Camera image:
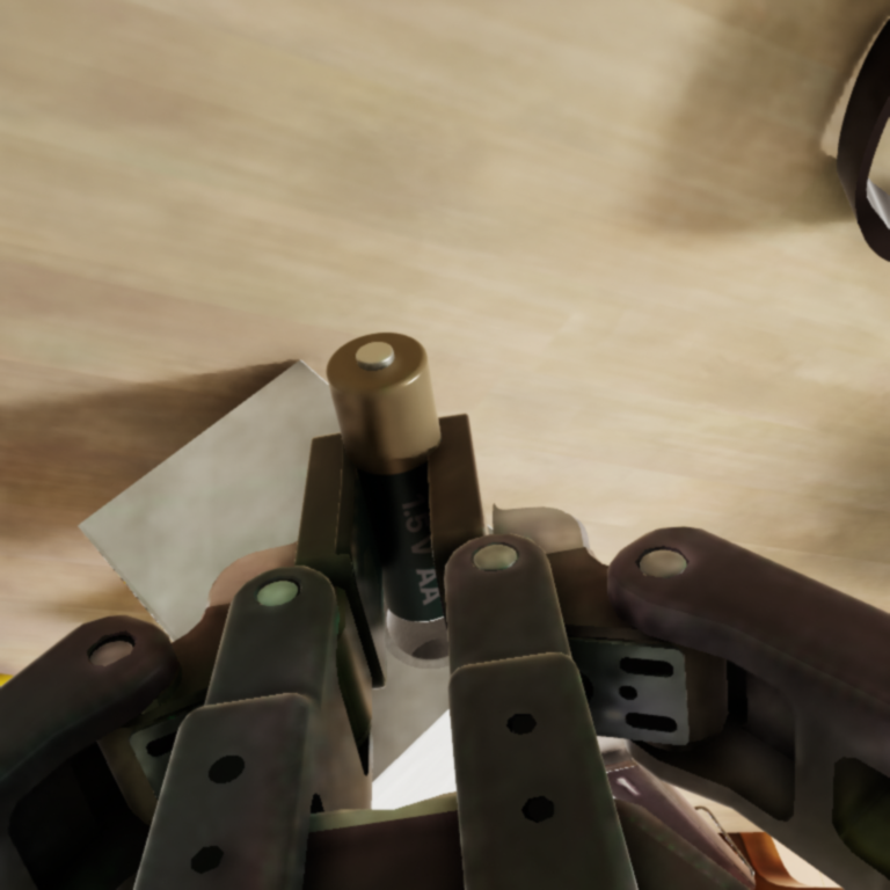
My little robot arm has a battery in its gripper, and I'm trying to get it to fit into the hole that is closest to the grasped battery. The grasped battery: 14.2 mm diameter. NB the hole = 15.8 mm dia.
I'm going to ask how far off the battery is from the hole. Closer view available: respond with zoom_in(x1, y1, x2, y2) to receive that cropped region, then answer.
zoom_in(220, 310, 610, 700)
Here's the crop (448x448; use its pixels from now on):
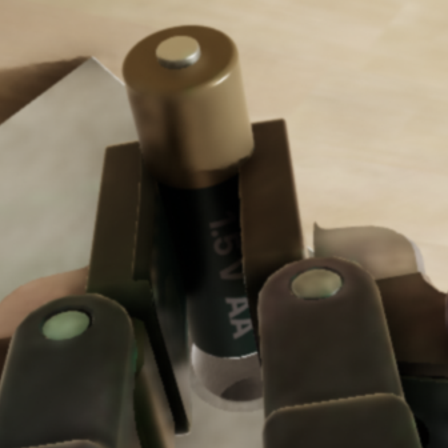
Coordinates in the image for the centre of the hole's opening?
(242,352)
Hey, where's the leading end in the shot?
(235,325)
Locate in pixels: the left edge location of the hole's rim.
(192,363)
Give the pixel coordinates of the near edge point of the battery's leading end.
(243,362)
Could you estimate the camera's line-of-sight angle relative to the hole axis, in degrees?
23°
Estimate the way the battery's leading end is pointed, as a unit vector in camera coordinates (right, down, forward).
[0.12, 0.75, 0.65]
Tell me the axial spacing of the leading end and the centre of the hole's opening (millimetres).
9.9 mm
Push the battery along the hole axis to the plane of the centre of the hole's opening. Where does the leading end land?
(241,351)
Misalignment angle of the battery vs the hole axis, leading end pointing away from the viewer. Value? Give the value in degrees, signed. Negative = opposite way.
-17
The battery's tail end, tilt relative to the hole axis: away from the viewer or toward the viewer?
Away
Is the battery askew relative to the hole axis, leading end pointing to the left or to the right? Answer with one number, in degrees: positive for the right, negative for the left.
0
